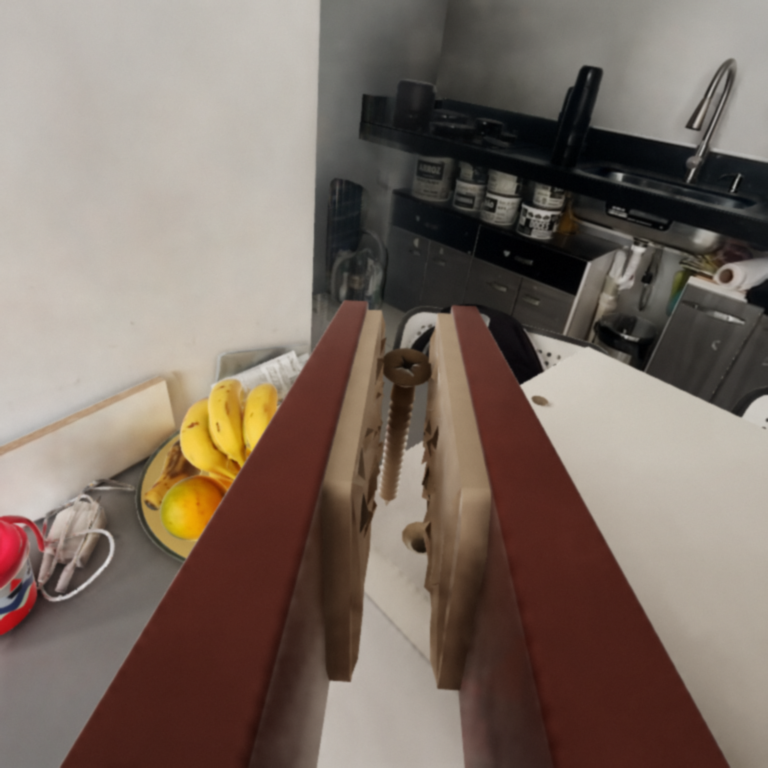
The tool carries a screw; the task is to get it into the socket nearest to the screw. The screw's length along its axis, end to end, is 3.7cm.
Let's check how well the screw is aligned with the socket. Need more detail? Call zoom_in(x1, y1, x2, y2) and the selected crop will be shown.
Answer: zoom_in(250, 310, 520, 580)
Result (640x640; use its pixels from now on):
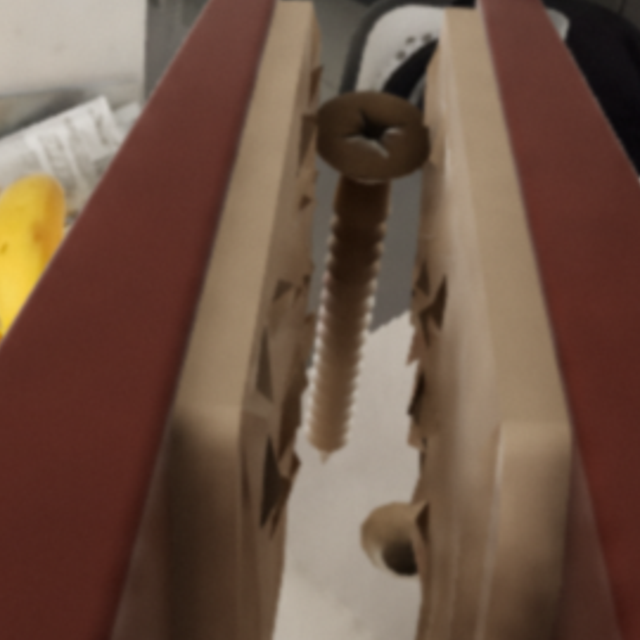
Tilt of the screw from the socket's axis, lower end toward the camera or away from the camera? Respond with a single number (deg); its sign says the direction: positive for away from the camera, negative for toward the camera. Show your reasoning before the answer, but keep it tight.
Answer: Lower end at (322, 465)
30 mm back along its center line: (361, 208)
If it were straight, that would be at (373, 152)
The difference has a component of 49.9 px toward the camera
At about 8.68 px/mm, that's 49.9 / 8.68 = 5.7 mm
Its upper end leans asin(5.7 / 30) = 11° that way, so its lower end points away from the camera
Final answer: 11
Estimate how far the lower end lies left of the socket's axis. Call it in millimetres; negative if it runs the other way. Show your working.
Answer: Lower end at (322, 465), socket at (408, 540)
Gap along the axis ≈ 3.7 mm
Pushed straight in, it lands at (317, 496)
Its miss has a component of 97.3 px left
Scale that way ≈ 12.44 px/mm
Offset = 97.3 / 12.44 = 7.8 mm
Final answer: 7.8
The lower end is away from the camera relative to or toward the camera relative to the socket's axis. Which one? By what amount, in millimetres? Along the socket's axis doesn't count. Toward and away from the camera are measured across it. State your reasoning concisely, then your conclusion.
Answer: Lower end at (322, 465), socket at (408, 540)
Gap along the axis ≈ 3.7 mm
Pushed straight in, it lands at (317, 496)
Its miss has a component of 23.4 px away from the camera
Scale that way ≈ 9.78 px/mm
Offset = 23.4 / 9.78 = 2.4 mm
Final answer: Away, 2.4 mm
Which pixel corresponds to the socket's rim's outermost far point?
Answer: (413, 508)
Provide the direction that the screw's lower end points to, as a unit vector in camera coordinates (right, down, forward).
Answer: [-0.08, 0.71, 0.70]
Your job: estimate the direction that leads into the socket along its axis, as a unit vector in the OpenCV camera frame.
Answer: [-0.11, 0.83, 0.55]
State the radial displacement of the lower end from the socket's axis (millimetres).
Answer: 8.2 mm
